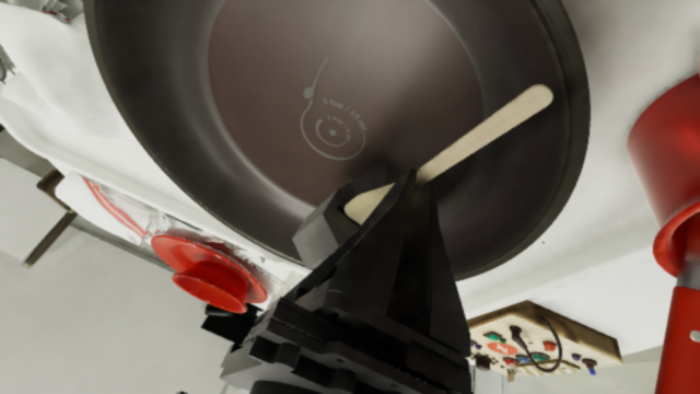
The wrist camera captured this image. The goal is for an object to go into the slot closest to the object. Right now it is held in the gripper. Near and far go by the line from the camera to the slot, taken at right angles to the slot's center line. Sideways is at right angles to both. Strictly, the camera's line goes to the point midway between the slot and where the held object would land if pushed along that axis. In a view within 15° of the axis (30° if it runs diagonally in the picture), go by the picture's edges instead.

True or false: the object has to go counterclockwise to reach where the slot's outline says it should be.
False.
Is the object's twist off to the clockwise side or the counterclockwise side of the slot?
counterclockwise
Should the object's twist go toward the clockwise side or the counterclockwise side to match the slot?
clockwise
